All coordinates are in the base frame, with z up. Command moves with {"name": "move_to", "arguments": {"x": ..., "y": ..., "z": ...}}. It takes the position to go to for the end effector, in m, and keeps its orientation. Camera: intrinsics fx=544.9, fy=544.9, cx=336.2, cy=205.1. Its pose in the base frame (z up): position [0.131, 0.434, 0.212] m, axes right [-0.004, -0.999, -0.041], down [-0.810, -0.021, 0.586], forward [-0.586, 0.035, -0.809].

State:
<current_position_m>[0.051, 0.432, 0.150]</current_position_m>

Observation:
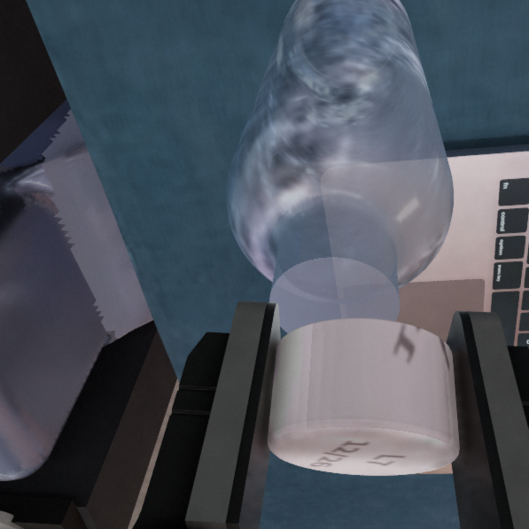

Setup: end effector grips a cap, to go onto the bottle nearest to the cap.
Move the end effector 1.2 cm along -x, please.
{"name": "move_to", "arguments": {"x": 0.039, "y": 0.432, "z": 0.150}}
